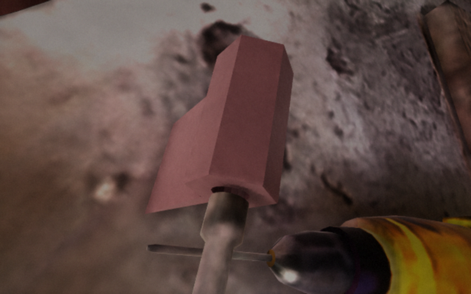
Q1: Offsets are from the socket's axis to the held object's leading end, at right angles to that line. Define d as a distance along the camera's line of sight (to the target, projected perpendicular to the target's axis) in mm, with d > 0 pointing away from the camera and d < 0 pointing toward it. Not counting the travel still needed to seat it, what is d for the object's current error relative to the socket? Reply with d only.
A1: -4.6

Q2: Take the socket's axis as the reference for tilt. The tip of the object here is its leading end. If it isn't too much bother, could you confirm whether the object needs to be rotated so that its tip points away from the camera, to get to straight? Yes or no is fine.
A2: No

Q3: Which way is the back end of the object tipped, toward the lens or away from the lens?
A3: Toward the lens
